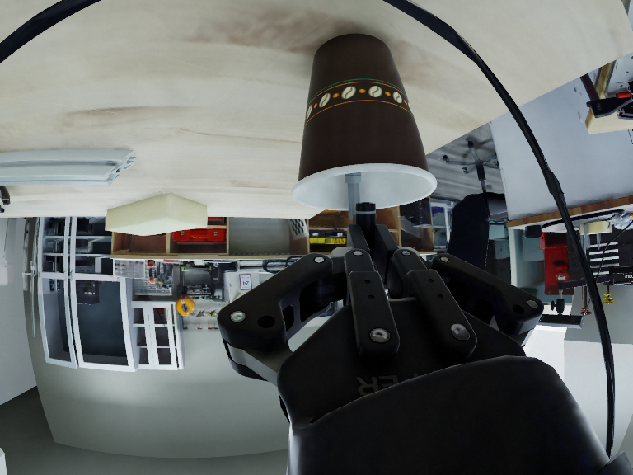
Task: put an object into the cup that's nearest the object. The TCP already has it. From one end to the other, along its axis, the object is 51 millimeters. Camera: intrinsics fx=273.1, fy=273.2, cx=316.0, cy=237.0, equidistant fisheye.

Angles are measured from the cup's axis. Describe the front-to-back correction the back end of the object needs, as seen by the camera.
Leaning toward the camera

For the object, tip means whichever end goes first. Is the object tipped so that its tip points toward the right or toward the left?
Its tip points toward the right.

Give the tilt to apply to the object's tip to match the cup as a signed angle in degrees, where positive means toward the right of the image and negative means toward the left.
-3°

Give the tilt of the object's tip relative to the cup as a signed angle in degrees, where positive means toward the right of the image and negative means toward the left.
+3°
